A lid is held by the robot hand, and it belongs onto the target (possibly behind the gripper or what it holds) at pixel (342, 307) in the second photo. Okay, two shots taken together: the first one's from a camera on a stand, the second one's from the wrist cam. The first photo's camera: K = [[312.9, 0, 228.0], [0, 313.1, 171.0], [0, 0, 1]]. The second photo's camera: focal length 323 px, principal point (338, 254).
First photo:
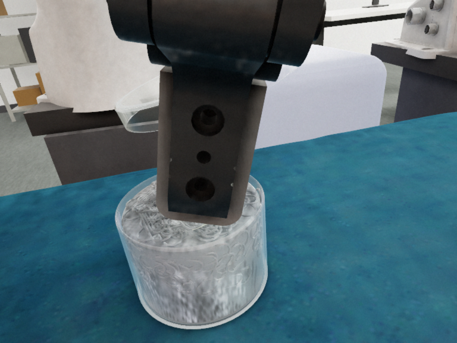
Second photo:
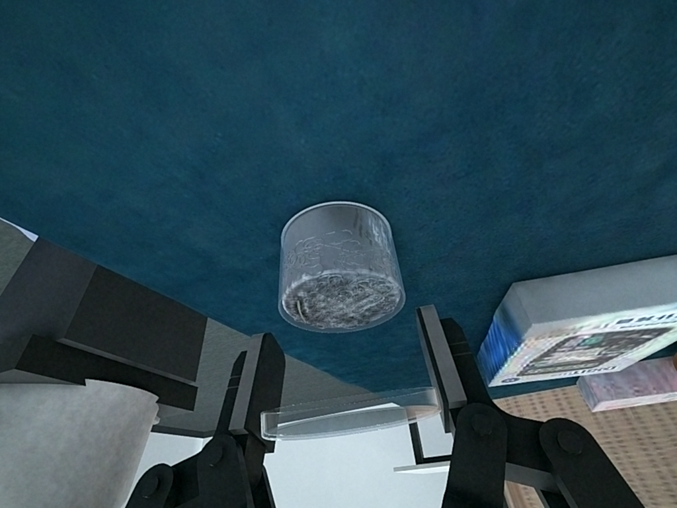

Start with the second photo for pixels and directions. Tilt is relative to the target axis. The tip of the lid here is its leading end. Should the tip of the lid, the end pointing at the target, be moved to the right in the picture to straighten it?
Yes
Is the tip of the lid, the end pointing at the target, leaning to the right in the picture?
No
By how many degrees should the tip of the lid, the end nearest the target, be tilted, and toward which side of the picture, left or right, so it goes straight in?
3° to the right
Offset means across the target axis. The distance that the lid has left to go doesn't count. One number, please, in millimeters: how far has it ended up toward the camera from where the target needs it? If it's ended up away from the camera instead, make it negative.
+13.3 mm
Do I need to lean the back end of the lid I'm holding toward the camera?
Yes.
